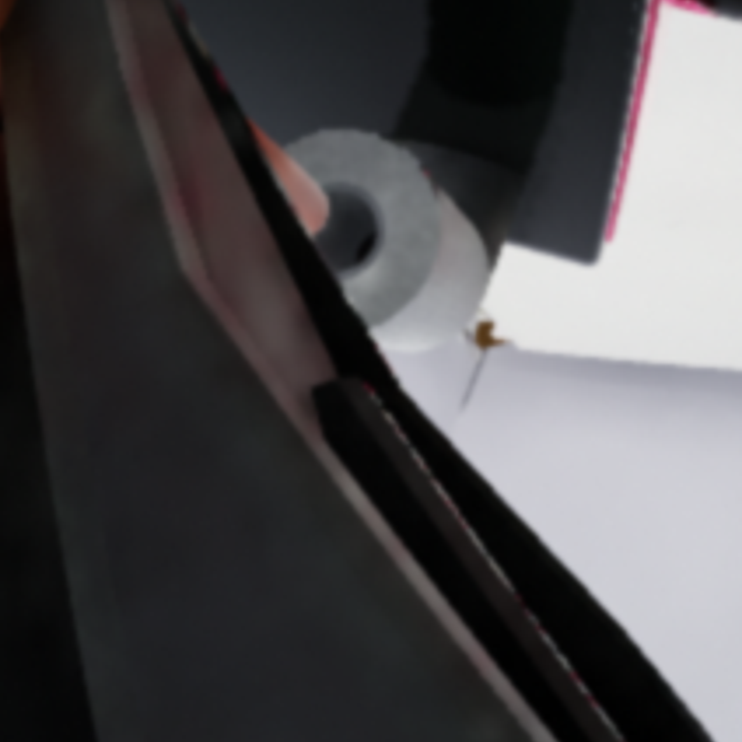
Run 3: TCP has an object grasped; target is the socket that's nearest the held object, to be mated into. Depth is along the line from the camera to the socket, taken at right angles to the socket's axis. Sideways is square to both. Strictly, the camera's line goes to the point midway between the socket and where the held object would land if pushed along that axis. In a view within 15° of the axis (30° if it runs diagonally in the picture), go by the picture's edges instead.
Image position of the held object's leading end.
(306, 212)
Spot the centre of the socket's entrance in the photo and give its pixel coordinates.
(336, 231)
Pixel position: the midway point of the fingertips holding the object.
(74, 58)
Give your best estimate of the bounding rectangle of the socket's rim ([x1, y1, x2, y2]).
[296, 190, 376, 272]
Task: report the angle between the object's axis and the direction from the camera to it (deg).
19
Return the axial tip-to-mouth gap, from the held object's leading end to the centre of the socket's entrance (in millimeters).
20.2
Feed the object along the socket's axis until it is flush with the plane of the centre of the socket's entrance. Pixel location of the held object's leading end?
(346, 235)
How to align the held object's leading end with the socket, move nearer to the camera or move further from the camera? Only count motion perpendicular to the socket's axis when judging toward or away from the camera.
further
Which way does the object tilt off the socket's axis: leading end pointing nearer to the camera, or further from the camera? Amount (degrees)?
Hard to tell from this view: probably between 24° nearer and 13° further. A closer look or another angle would help.
